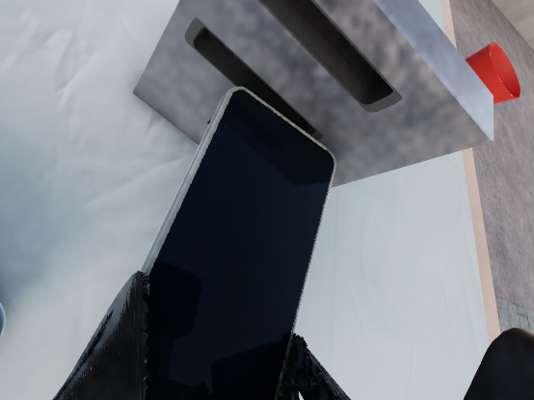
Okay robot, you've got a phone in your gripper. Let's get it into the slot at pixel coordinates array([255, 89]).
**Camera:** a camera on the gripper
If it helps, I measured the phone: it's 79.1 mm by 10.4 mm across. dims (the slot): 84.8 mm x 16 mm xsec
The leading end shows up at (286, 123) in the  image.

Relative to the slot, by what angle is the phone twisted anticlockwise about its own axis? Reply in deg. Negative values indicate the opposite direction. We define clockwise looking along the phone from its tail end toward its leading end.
-1
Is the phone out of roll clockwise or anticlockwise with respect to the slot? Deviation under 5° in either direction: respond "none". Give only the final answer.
none
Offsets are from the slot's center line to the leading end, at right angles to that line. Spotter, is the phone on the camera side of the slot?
No
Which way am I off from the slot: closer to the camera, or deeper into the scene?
Deeper into the scene.
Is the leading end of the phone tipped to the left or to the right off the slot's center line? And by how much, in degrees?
left, 6°
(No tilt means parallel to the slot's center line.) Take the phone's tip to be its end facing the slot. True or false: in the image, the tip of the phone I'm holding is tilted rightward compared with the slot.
False
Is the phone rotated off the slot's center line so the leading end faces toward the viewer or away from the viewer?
toward
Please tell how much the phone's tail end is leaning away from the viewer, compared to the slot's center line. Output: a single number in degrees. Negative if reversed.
7
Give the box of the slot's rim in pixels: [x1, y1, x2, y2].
[194, 27, 313, 139]
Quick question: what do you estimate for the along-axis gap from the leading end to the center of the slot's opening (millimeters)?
6 mm
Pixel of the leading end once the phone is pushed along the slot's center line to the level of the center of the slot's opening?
(290, 115)
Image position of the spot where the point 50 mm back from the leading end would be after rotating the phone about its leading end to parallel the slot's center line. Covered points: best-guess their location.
(252, 192)
